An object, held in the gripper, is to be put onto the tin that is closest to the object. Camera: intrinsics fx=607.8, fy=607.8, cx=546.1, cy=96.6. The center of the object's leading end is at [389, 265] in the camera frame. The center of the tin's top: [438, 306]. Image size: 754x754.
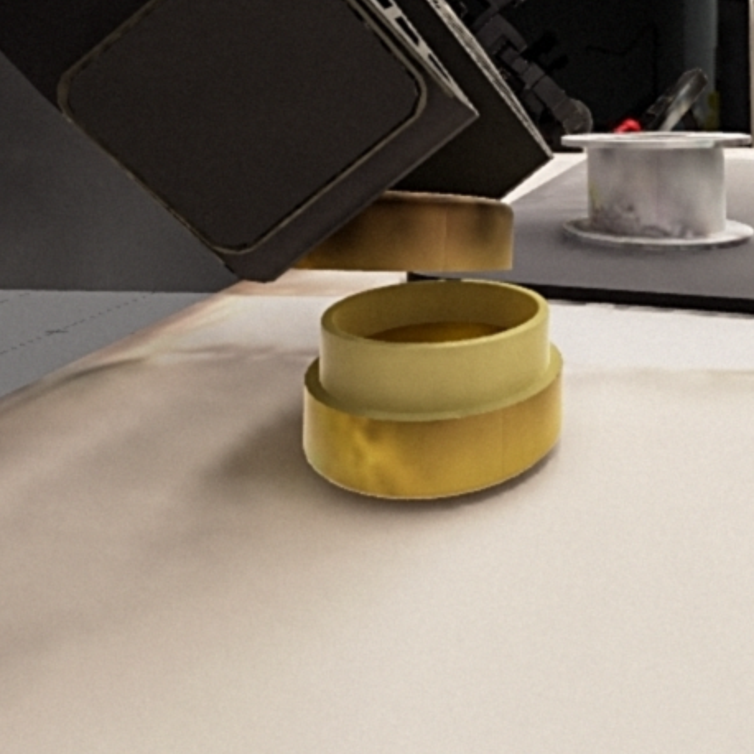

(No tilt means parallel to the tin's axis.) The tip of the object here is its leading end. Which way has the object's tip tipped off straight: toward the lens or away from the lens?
Toward the lens, by 10°.
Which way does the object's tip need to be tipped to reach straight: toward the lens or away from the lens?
Away from the lens, by 10°.
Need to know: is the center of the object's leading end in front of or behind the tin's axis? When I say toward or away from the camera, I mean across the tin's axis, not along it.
Behind
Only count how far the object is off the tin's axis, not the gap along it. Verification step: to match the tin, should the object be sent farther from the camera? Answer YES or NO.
NO
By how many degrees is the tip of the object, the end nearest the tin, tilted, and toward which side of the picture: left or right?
4° to the left
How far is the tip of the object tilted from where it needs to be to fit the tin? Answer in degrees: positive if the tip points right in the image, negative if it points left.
-4°
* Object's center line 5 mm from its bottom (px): [393, 224]
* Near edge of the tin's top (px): [443, 346]
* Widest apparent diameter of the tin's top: 227 px
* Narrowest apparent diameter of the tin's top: 67 px
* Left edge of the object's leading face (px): [258, 263]
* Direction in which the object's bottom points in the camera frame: [-0.02, 0.97, -0.23]
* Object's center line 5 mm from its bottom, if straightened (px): [390, 224]
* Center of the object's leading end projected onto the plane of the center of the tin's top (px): [389, 304]
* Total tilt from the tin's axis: 11°
